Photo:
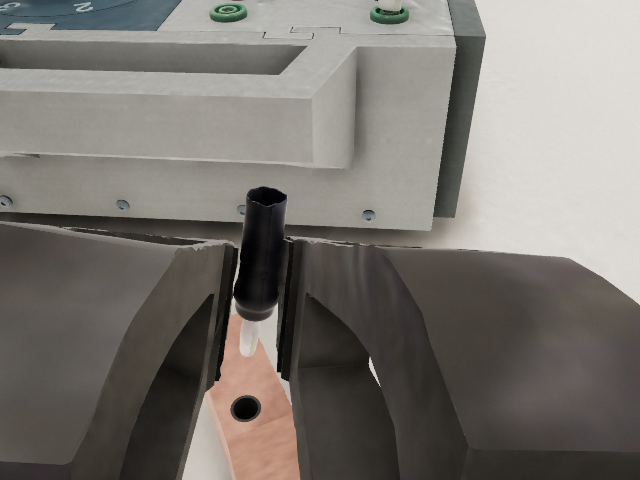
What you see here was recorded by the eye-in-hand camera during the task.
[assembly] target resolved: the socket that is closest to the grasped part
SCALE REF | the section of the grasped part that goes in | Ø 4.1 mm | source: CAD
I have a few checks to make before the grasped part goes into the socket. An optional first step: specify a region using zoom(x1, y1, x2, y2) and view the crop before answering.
zoom(120, 220, 380, 480)
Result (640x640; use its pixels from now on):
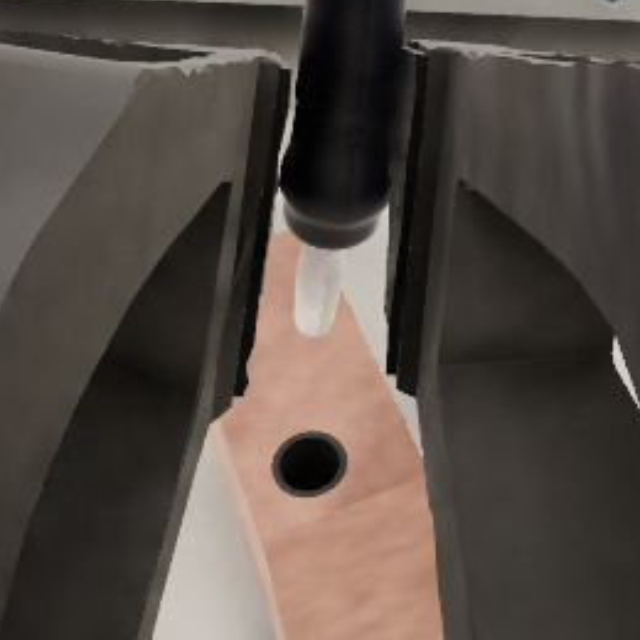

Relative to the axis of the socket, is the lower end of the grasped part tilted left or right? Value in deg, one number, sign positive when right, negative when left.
-9.4

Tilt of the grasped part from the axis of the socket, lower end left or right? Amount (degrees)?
left, 9.4°
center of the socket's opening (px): [309, 463]
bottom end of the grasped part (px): [313, 326]
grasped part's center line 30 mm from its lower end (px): [338, 79]
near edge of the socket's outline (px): [313, 490]
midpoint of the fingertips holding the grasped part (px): [339, 110]
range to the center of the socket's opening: 14.8 cm
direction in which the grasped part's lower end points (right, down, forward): [-0.15, 0.76, 0.64]
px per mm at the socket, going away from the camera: 8.5
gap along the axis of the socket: 21.3 mm
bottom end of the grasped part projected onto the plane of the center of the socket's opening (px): [334, 460]
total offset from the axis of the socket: 2.5 mm
